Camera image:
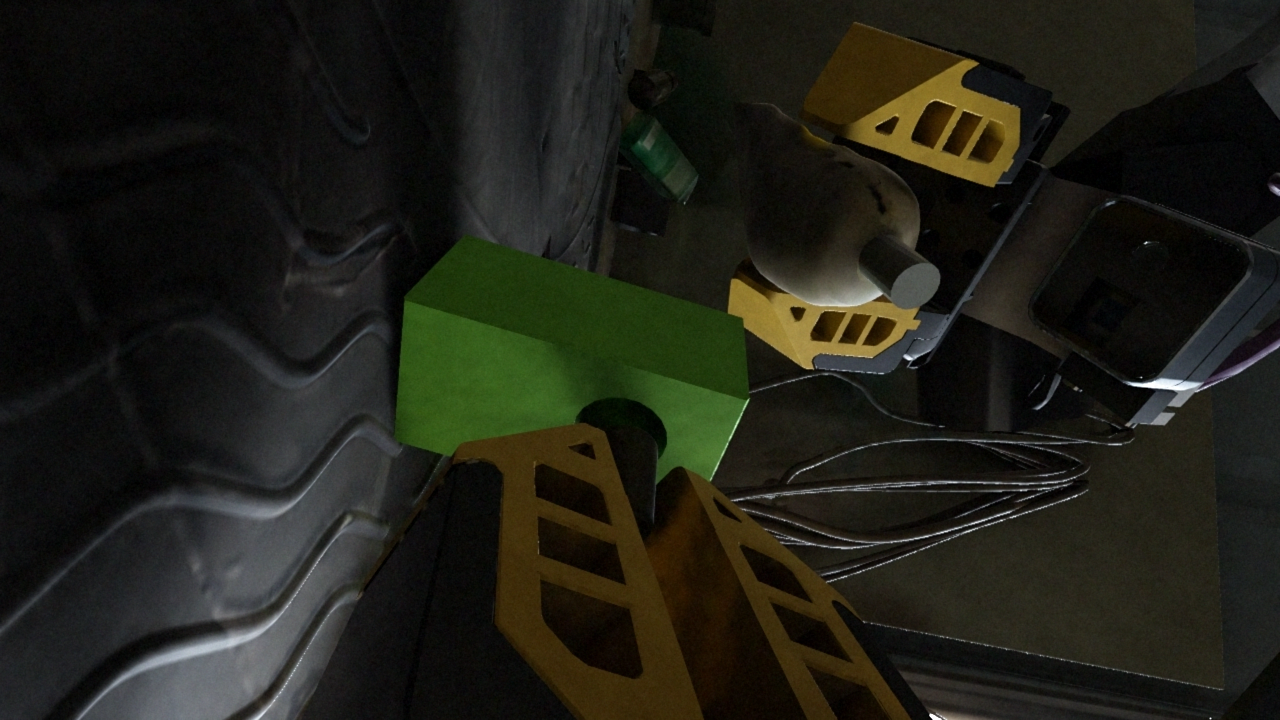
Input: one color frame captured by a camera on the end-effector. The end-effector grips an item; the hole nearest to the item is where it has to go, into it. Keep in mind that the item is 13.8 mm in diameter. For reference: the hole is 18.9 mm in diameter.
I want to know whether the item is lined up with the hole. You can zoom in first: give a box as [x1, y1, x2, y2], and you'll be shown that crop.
[500, 330, 710, 540]
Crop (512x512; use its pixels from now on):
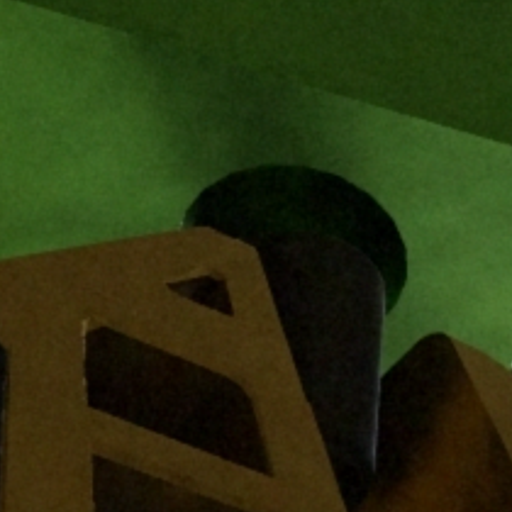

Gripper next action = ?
Tilt the item's rear end 5.9° left and 7.9° to the near side, pivoting on its leading end. Then push it straight in.

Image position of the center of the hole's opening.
(291, 259)

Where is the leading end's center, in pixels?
(297, 287)

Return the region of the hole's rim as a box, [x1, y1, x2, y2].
[175, 164, 407, 347]

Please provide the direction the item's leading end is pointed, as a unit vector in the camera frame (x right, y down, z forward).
[0.03, -0.65, 0.76]

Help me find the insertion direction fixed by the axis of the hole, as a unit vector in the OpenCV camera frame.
[0.10, -0.52, 0.85]

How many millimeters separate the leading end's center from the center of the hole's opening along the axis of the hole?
4 mm

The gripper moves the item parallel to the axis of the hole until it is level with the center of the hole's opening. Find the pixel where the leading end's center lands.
(303, 255)

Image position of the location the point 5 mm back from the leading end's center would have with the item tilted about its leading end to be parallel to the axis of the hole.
(288, 330)
